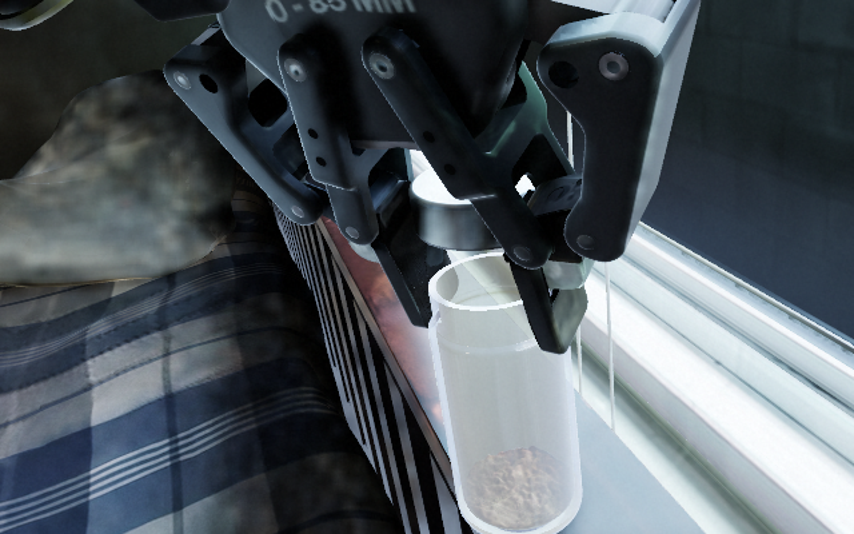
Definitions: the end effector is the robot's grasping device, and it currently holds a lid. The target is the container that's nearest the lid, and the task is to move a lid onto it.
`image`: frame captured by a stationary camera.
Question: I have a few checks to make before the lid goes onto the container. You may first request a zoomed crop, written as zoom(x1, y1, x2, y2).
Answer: zoom(330, 130, 600, 400)
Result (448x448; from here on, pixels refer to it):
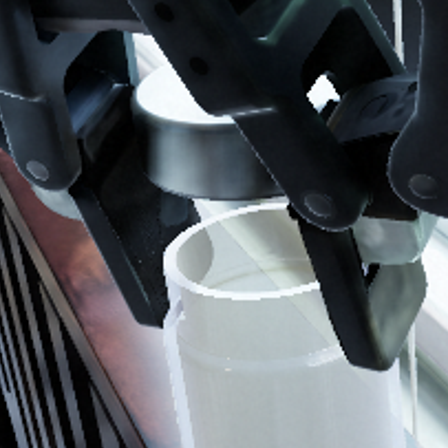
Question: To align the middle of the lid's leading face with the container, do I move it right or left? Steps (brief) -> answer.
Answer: Leading end at (264, 147), container at (267, 247)
Gap along the axis ≈ 17.5 mm
Pushed straight on, it lands at (275, 235)
Its miss has a component of 9.9 px right
Scale that way ≈ 5.51 px/mm
Offset = 9.9 / 5.51 = 1.8 mm
=> left
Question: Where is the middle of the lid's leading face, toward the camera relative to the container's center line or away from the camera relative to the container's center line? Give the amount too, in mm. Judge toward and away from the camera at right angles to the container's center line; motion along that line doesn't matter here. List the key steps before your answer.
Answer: Leading end at (264, 147), container at (267, 247)
Gap along the axis ≈ 17.5 mm
Pushed straight on, it lands at (275, 235)
Its miss has a component of 10.7 px away from the camera
Scale that way ≈ 2.4 px/mm
Offset = 10.7 / 2.4 = 4.5 mm
=> away, 4.5 mm
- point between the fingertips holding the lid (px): (282, 314)
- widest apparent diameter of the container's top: 213 px
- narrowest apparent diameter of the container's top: 93 px
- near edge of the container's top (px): (273, 297)
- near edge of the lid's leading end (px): (271, 199)
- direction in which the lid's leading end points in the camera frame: [0.16, 0.89, 0.43]
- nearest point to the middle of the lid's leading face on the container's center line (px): (255, 158)
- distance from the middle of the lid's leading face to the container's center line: 4.8 mm
